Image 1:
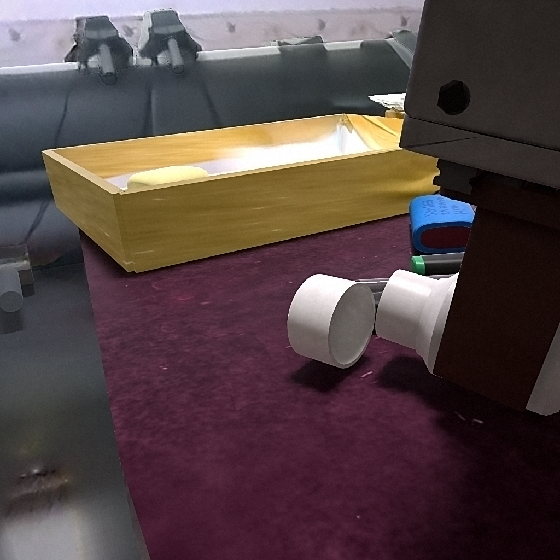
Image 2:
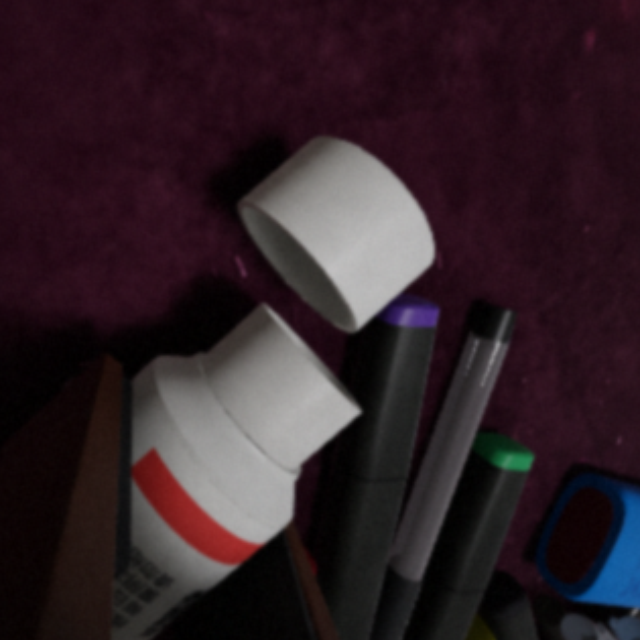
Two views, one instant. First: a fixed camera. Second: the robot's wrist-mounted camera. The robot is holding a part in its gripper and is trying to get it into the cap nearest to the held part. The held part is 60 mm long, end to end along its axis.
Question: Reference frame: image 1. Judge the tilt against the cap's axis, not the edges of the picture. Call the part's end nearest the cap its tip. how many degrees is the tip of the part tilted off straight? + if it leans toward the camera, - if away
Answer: +9°

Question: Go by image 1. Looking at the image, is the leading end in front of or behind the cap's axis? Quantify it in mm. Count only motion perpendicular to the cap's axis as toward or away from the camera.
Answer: behind, 8 mm

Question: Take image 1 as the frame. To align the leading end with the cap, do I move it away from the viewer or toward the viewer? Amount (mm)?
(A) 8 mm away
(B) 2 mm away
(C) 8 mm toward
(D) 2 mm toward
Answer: C

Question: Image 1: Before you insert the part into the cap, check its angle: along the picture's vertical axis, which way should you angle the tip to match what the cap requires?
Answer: Down

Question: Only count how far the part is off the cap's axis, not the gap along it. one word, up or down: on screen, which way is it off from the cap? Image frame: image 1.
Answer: up
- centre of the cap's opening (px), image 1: (353, 325)
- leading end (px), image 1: (390, 303)
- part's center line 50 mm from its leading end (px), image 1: (541, 351)
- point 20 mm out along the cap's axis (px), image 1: (405, 340)
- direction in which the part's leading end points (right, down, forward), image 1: [-0.83, -0.28, 0.48]
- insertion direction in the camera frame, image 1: [-0.77, -0.18, 0.61]
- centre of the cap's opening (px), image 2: (293, 267)
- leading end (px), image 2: (310, 354)
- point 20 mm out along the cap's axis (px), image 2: (208, 342)
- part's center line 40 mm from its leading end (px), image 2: (148, 498)
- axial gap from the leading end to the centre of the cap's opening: 8 mm
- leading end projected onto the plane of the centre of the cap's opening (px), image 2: (344, 325)
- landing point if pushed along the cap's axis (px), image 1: (371, 298)
